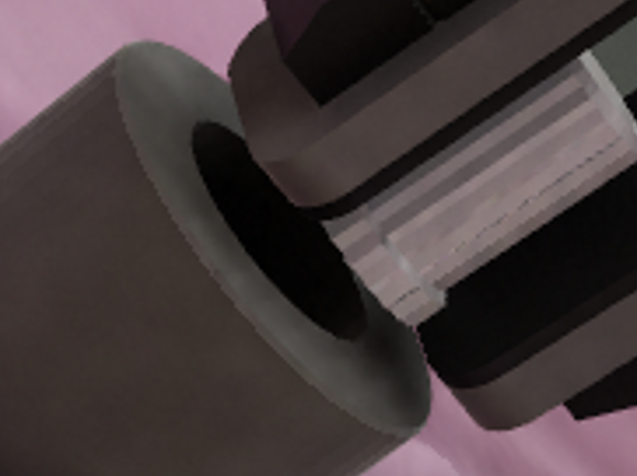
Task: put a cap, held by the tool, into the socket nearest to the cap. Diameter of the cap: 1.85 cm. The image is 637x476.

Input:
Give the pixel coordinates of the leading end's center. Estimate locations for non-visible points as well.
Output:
[347, 228]

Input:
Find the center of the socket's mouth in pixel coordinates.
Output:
[279, 229]

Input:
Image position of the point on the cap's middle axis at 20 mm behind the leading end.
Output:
[555, 86]

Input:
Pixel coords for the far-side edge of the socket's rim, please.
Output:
[309, 207]

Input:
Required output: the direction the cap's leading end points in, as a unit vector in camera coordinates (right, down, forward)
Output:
[-0.80, 0.57, 0.16]

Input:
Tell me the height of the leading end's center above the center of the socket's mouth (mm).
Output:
4.7 mm

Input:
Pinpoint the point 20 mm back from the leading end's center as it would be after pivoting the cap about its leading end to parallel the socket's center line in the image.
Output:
[544, 78]

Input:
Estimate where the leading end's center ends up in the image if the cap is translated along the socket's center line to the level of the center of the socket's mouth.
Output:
[302, 262]

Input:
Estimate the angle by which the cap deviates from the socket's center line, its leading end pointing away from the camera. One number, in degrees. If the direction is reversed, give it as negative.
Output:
-6

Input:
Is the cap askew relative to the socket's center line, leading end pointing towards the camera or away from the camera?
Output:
Towards

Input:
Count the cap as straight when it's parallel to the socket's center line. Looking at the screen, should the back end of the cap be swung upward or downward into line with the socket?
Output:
upward
